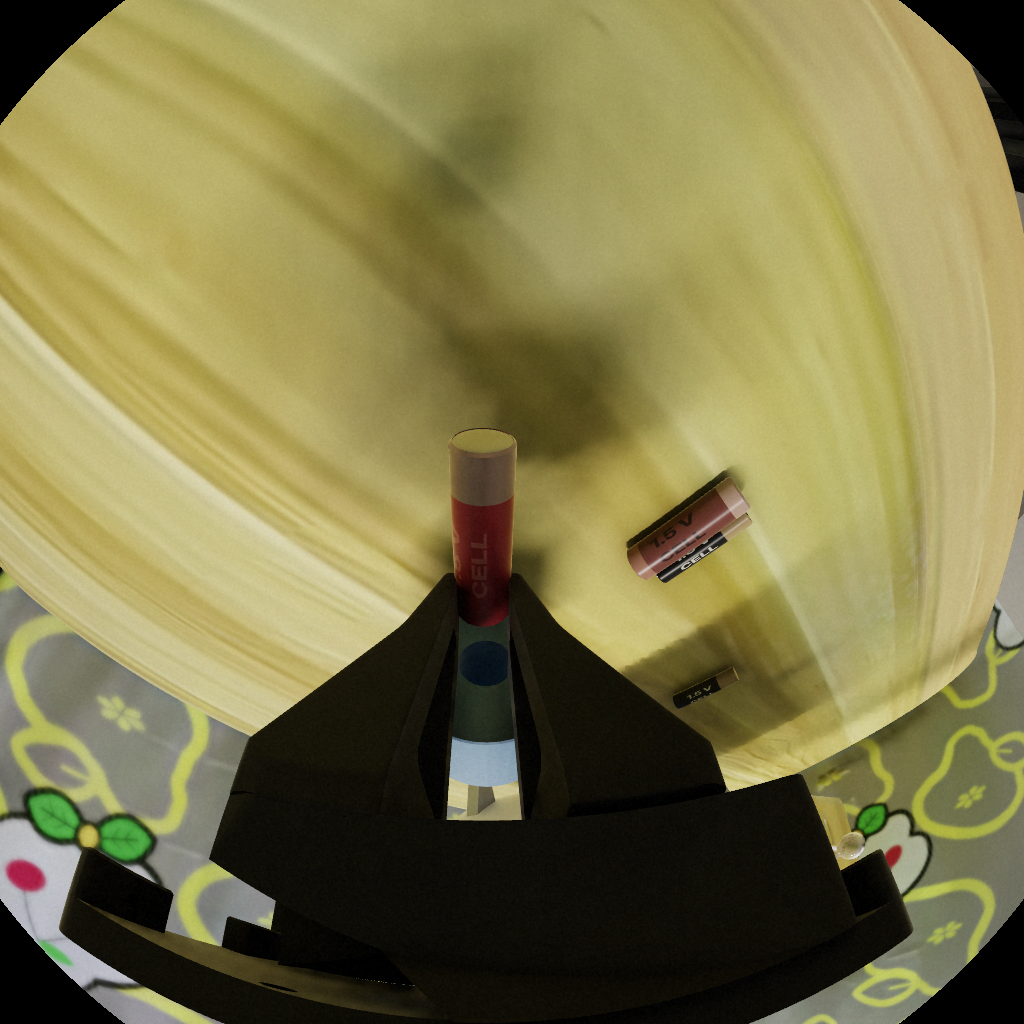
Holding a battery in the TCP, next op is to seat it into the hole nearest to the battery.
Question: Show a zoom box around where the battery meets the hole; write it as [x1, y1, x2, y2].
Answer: [250, 430, 610, 790]
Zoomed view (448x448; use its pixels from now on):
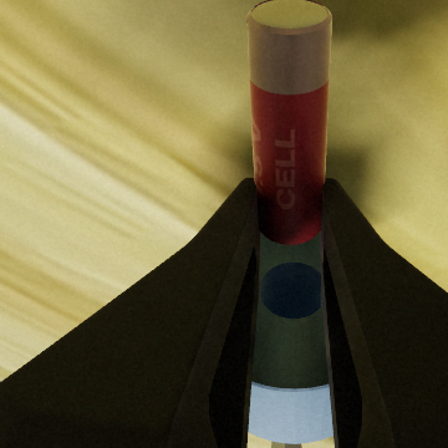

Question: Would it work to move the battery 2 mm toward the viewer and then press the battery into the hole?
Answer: No. Tilt the battery's rear end 6 degrees toward the viewer, pivoting on its leading end. Then make that move, and push it straight in.
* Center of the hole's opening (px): (293, 289)
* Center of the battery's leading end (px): (290, 226)
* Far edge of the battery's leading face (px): (290, 204)
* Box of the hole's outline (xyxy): [259, 262, 327, 318]
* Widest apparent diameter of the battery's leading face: 63 px
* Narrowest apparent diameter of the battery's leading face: 45 px
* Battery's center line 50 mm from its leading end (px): (289, 14)
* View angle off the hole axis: 32 degrees
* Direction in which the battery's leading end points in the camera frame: [-0.04, 0.84, 0.55]
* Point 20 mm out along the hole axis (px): (293, 243)
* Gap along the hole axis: 24 mm
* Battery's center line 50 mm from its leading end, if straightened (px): (290, 29)
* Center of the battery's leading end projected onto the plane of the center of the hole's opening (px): (290, 283)
